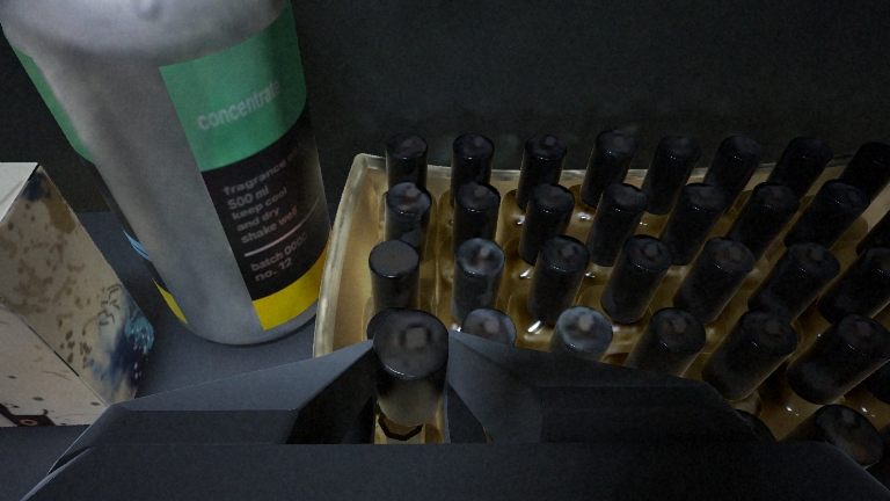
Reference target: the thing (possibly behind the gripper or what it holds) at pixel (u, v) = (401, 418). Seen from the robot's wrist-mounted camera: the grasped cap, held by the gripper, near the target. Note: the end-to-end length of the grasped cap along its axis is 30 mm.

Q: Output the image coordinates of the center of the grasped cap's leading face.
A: (410, 395)

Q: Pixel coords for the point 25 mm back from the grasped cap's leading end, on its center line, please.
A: (411, 351)

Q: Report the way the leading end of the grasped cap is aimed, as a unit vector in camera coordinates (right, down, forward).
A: [-0.06, 0.58, 0.81]

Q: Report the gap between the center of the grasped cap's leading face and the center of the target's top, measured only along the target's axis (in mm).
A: 6.6 mm

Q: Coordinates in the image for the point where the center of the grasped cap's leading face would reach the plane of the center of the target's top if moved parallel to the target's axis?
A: (410, 407)

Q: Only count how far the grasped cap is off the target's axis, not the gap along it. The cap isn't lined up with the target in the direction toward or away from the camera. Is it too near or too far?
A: Too far

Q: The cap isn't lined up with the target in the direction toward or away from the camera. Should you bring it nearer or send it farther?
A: Nearer

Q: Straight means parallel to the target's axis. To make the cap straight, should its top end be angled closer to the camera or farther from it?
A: It should be angled farther from the camera.

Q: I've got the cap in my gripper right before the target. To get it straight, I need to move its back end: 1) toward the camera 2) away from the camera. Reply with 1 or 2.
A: 2

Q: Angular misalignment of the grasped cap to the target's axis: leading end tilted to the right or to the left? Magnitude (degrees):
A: left, 1 degree

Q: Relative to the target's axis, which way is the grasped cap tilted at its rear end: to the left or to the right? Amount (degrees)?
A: right, 1 degree
